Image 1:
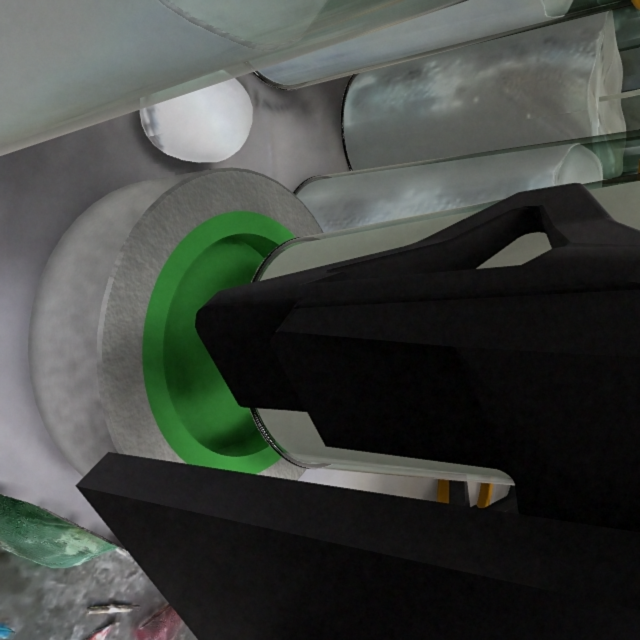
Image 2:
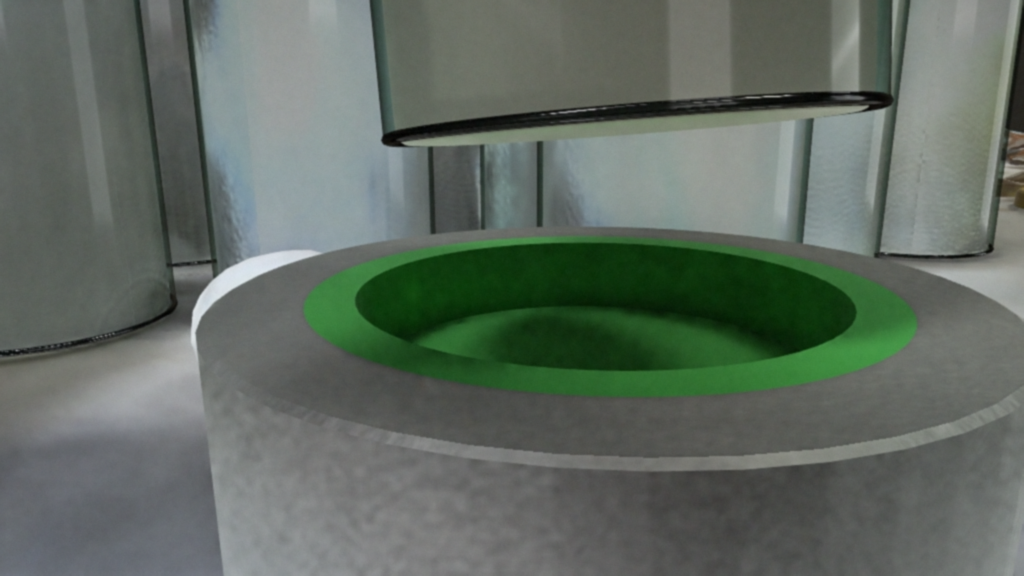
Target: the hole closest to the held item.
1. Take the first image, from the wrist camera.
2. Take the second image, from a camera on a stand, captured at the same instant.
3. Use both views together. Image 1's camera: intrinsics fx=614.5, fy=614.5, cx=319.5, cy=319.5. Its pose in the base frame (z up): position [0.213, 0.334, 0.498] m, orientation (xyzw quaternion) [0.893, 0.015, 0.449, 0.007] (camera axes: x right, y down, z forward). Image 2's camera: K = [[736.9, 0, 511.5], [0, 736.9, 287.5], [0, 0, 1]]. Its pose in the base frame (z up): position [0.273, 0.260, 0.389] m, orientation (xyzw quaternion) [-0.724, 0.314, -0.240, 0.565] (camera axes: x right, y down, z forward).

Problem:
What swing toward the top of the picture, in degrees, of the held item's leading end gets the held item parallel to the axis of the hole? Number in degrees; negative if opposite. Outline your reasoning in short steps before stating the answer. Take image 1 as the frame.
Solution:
Leading end at x=317, y=351
10 mm back along its center line: x=344, y=349
If it were straight, that would be at x=344, y=353
The difference has a component of 3.3 px toward the top of the picture
At about 3.35 px/mm, that's 3.3 / 3.35 = 1.0 mm
Its tail end leans asin(1.0 / 10) = 6° that way, so its leading end points toward the bottom of the picture
So: 6
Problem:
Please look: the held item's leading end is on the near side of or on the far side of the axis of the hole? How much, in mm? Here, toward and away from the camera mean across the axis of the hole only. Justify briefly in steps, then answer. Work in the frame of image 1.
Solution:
Image 1: leading end at x=317, y=351, hole at x=251, y=344
Image 2: leading end at x=623, y=130, hole at x=596, y=286
Let g be the gap along the axis, d the offset away from image 1's camera, and s the offset downward in image 1
s ≈ 0.6 mm
In image 1 it looks 20.1 mm out along the axis: 0.73 g + 0.68 d = 20.1
In image 2 it looks 23.2 mm out along the axis: 0.97 g + 0.19 d - 0.16 s = 23.2
Solving: g = 23.1 mm, d = 4.8 mm
So: far side, 4.8 mm
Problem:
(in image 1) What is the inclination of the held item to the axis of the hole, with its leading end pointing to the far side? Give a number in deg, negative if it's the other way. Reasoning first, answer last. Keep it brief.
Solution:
If it were straight, the held item would be seen about 53° from end-on
It's seen about 54° from end-on
Its tail end leans 54 - 53 = 1° to the far side, so its leading end points to the near side
So: -1
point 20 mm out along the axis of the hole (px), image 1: x=300, y=348
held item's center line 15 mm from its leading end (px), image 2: x=619, y=24
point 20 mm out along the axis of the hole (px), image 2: x=599, y=153
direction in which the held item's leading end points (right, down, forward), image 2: [0.07, 0.98, 0.17]
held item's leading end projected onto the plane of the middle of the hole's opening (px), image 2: x=619, y=282
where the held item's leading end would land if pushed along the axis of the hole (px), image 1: x=261, y=347
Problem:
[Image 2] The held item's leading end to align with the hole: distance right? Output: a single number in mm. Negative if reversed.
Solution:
-3.5
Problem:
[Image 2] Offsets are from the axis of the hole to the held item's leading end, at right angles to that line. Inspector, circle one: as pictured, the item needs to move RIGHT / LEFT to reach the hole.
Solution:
Left
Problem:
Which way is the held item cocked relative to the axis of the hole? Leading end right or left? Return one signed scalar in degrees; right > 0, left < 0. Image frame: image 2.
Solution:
4
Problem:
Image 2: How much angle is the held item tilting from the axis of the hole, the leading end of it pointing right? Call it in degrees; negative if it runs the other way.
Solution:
4
